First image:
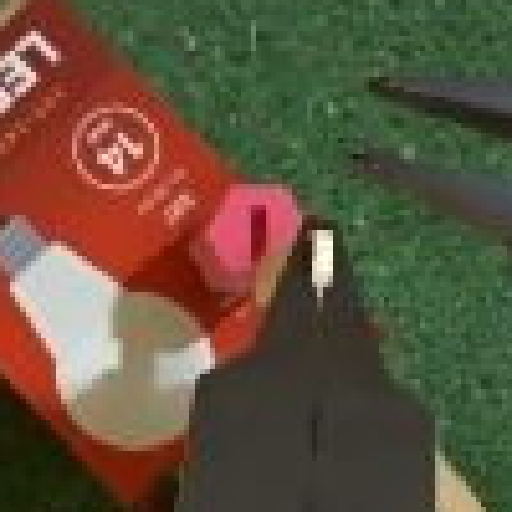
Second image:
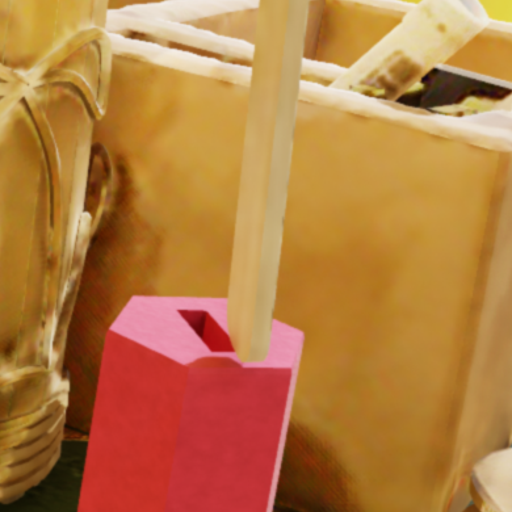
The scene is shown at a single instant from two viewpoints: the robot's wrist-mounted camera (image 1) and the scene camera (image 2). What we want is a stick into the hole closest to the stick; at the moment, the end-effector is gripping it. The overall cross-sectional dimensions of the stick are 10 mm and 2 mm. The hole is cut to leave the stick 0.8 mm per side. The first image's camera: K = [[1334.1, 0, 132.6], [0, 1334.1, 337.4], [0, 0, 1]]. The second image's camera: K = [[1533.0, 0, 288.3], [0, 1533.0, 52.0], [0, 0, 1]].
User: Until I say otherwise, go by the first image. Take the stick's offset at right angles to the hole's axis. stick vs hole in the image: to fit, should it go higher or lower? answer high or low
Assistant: high
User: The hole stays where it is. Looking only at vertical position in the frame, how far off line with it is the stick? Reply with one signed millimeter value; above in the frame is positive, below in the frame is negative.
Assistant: -9.9 mm
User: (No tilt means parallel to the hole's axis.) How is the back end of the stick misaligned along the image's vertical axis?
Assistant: Tilted down
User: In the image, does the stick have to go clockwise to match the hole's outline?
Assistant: No.
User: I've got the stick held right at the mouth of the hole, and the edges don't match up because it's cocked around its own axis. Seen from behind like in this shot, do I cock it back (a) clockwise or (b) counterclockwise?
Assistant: b
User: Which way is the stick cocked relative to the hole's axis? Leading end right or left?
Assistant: Right
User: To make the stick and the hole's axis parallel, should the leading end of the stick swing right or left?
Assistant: Left
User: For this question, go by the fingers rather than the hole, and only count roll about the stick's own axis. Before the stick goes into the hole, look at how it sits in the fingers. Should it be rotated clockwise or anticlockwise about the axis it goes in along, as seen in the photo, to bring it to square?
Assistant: It should be rotated clockwise.
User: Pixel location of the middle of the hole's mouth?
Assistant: [259, 233]
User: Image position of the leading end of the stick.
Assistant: [261, 280]
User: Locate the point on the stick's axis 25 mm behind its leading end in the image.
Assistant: [268, 279]
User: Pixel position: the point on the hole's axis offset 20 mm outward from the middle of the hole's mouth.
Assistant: [273, 224]
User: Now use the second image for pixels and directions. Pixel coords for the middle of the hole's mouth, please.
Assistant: [208, 330]
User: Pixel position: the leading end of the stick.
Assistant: [245, 352]
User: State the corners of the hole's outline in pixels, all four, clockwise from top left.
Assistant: [176, 309], [206, 310], [243, 352], [211, 352]
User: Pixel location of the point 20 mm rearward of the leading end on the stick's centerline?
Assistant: [265, 164]
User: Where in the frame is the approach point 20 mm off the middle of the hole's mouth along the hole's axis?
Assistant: [240, 150]
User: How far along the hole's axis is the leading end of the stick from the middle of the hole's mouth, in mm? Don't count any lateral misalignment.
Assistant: 1.8 mm
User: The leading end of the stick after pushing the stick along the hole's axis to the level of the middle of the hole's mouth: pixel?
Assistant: [242, 368]
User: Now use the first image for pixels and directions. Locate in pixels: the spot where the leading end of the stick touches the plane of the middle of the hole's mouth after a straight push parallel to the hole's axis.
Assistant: [260, 280]
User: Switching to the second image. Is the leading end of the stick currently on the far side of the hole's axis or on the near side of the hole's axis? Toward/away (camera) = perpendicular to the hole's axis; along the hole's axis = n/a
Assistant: Near side
